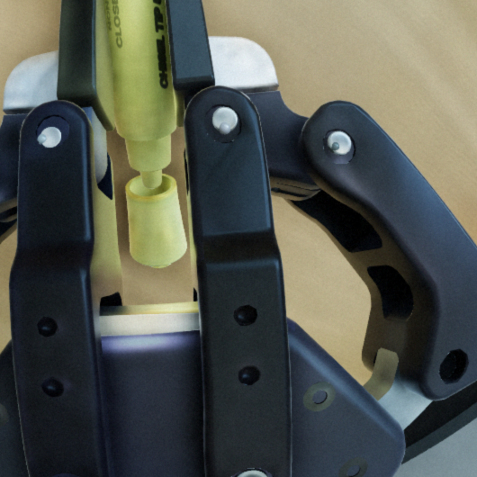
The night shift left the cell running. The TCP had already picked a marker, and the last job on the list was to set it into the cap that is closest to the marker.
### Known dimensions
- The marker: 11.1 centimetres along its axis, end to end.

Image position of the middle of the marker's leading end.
(152, 189)
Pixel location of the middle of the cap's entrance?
(150, 185)
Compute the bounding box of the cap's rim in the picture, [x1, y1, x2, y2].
[129, 174, 171, 196]
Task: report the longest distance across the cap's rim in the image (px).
42 px
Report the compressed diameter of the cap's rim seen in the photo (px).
21 px
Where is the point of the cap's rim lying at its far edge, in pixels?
(149, 175)
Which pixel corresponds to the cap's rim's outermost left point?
(129, 187)
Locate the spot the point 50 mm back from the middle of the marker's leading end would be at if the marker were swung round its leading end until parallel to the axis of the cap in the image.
(130, 8)
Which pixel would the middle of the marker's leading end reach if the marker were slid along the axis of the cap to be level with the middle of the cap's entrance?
(153, 197)
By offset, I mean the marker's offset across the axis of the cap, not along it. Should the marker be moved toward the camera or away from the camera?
away from the camera
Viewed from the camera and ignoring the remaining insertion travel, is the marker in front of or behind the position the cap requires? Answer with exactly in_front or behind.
in_front
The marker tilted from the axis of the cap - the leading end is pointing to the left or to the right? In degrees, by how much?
Left, 1 deg
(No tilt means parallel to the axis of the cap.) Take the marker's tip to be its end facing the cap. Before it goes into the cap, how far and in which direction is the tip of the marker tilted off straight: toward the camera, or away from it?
3° away from the camera
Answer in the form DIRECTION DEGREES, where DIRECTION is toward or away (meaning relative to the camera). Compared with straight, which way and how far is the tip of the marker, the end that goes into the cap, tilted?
away 3
